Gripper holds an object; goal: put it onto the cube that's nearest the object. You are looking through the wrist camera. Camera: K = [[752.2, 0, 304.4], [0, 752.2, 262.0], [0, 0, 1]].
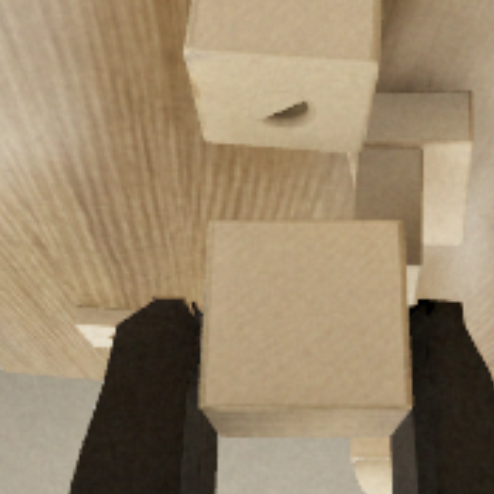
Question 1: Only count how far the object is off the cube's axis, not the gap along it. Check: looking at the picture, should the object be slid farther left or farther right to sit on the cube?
Farther left

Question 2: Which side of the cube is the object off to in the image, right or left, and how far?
Right, 6.4 mm

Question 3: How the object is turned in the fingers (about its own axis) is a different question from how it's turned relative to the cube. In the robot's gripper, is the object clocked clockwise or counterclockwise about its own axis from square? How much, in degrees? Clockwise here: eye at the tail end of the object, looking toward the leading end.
1° counterclockwise

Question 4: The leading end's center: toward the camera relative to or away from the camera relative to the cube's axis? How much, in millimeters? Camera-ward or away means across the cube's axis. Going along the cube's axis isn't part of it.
7.2 mm away

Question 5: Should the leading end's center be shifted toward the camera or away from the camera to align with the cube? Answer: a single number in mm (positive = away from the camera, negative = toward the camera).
-7.2

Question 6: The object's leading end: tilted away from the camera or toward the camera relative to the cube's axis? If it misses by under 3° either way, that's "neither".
neither

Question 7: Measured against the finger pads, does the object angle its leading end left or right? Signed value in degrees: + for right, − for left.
0

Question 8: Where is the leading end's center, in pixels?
(306, 253)

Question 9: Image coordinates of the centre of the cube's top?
(281, 110)

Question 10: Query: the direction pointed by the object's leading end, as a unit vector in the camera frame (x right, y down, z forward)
[0.00, -0.94, 0.35]

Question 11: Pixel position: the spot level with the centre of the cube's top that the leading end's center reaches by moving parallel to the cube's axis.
(315, 134)
